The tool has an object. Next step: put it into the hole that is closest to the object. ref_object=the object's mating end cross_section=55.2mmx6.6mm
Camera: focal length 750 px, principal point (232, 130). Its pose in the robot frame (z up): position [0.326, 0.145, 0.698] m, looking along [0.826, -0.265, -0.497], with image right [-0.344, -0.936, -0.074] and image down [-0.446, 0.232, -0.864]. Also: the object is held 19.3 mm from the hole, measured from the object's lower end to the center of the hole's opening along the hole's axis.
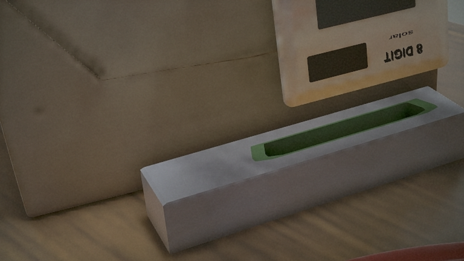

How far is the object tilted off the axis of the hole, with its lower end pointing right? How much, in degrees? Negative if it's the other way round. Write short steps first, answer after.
Lower end at (367, 85)
20 mm back along its center line: (362, 19)
If it were straight, that would be at (368, 21)
The difference has a component of 5.9 px left
At about 3.59 px/mm, that's 5.9 / 3.59 = 1.6 mm
Its top leans asin(1.6 / 20) = 5° that way, so its lower end points right
Answer: 5
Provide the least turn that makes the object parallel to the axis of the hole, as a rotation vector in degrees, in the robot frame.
[0, -9, 0]
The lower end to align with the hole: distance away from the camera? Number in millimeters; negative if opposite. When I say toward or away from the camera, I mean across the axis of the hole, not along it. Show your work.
Lower end at (367, 85), hole at (344, 128)
Gap along the axis ≈ 19.3 mm
Pushed straight in, it lands at (366, 141)
Its miss has a component of 13.0 px toward the camera
Scale that way ≈ 1.62 px/mm
Offset = 13.0 / 1.62 = 8.0 mm
Answer: 8.0
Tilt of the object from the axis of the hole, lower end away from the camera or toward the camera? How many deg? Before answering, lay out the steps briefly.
If it were straight, the object would be seen about 63° from end-on
It's seen about 71° from end-on
Its top leans 71 - 63 = 8° away from the camera, so its lower end points toward the camera
Answer: toward, 8°
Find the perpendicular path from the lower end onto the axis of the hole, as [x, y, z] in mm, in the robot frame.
[10.3, 2.1, 0.0]
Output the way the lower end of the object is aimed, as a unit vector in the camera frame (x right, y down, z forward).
[0.13, 0.92, 0.36]
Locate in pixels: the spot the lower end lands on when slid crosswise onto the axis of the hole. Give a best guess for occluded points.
(344, 73)
